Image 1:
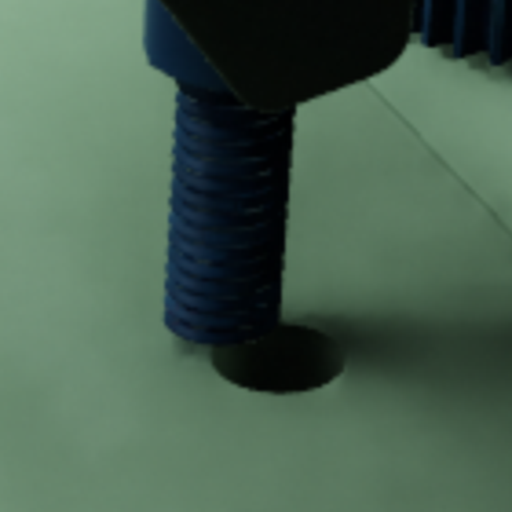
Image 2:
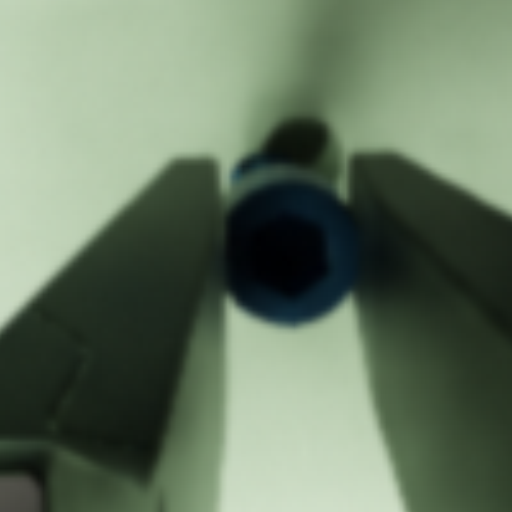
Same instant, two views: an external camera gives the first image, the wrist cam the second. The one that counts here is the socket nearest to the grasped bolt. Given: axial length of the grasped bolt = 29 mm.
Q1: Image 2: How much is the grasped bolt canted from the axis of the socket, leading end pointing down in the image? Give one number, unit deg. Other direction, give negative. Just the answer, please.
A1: 1.9
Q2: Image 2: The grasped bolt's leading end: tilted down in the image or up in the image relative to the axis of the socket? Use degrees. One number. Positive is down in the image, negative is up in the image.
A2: 1.9
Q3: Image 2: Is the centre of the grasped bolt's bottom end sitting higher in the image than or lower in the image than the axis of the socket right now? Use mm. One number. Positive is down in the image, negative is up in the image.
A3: 2.8
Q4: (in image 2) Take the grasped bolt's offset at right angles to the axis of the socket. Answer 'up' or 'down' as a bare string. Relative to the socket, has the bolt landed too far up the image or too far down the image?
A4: down
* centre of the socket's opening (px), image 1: (278, 356)
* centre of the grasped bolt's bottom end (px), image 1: (221, 317)
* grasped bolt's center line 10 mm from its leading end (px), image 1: (228, 190)
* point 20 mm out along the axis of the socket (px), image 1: (286, 96)
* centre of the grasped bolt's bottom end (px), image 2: (265, 186)
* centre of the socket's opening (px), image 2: (303, 158)
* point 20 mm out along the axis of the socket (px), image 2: (324, 205)
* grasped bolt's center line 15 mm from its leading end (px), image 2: (276, 219)
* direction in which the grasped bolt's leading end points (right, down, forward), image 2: [-0.03, -0.07, 1.00]
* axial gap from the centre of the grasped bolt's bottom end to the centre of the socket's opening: 1.1 mm
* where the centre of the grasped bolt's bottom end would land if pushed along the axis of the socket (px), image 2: (264, 184)
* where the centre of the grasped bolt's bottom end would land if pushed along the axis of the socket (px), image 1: (221, 331)
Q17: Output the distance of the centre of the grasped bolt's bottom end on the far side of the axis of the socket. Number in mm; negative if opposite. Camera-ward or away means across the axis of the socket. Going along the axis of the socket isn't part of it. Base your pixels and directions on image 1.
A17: 3.2
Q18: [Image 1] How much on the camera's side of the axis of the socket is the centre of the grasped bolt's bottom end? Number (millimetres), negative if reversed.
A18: -3.2
